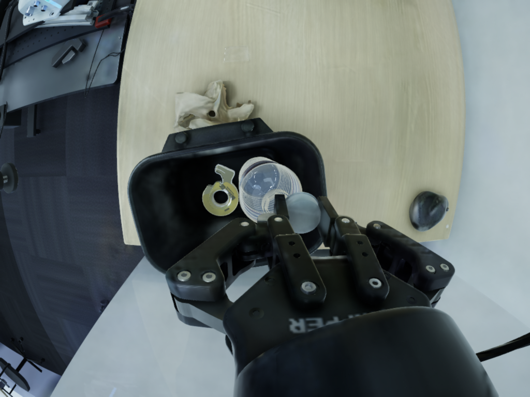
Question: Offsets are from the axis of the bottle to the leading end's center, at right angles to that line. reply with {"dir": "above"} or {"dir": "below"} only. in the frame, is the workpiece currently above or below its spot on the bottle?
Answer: {"dir": "above"}

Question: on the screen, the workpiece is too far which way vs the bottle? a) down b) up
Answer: b

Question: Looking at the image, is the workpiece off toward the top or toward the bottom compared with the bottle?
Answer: It's off toward the top of the image.

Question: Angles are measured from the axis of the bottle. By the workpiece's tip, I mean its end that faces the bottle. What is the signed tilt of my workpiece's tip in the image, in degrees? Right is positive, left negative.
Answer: 6°

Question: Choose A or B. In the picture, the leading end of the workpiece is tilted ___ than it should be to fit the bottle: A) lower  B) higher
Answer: B

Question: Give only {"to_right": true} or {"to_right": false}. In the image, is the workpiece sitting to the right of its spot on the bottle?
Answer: {"to_right": true}
